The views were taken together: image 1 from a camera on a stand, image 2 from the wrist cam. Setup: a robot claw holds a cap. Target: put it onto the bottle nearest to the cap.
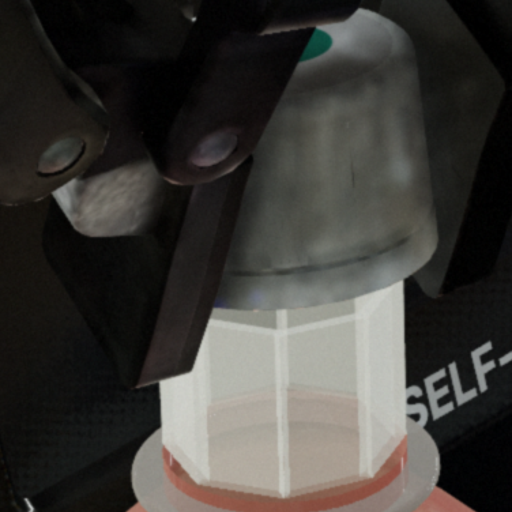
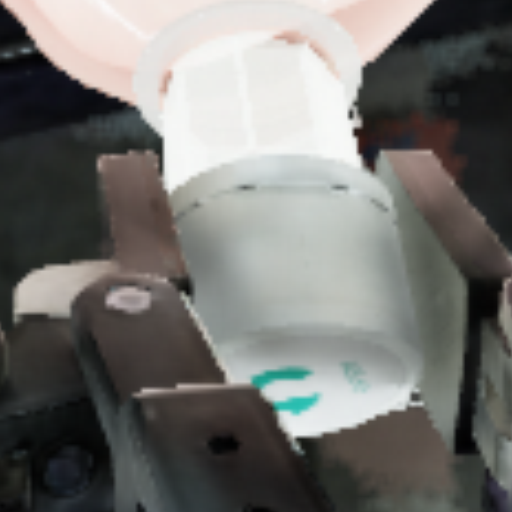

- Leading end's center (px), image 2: (270, 220)
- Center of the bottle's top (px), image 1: (280, 277)
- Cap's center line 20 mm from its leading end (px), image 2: (294, 363)
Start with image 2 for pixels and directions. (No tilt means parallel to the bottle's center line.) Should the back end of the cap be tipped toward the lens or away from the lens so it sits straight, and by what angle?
Toward the lens, 4°
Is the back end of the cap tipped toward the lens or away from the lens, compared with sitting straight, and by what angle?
Away from the lens, 4°
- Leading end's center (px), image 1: (289, 254)
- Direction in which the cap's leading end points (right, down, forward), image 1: [0.09, 0.91, 0.41]
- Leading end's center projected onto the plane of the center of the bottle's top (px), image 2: (267, 197)
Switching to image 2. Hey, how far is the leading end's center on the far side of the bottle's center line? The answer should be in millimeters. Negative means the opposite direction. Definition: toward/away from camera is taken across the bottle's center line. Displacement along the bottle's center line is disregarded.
-2.1
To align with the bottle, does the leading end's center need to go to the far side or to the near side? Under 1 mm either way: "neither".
Far side
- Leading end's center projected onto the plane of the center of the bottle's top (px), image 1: (290, 284)
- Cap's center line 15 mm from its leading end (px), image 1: (275, 122)
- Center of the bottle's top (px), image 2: (265, 207)
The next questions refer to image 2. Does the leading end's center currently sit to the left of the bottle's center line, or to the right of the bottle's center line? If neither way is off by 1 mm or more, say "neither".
neither
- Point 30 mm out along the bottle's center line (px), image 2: (299, 415)
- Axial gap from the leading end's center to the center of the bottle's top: 3.6 mm
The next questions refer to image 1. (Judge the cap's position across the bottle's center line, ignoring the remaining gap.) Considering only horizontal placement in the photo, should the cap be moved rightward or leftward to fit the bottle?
It should be moved leftward.
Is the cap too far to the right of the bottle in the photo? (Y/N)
Y
